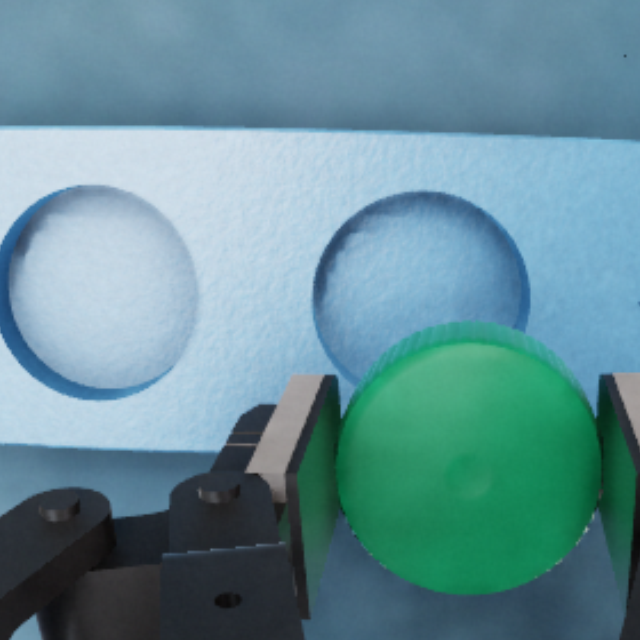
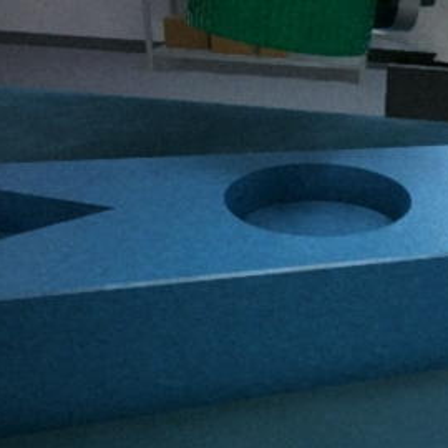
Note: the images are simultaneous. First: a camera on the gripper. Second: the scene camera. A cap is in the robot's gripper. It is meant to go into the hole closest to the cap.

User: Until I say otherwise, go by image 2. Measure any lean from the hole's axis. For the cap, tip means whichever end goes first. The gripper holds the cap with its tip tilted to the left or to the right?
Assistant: The tip is tilted to the left.
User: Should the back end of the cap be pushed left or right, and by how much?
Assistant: Left, 7.4°
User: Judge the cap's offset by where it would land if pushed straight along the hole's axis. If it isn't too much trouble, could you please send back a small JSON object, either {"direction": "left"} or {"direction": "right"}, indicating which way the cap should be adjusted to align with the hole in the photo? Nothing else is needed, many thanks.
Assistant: {"direction": "right"}
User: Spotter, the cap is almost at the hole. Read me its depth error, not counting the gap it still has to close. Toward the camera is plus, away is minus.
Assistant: -17.9 mm
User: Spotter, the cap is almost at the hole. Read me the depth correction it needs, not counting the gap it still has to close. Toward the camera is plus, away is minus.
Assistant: +17.9 mm
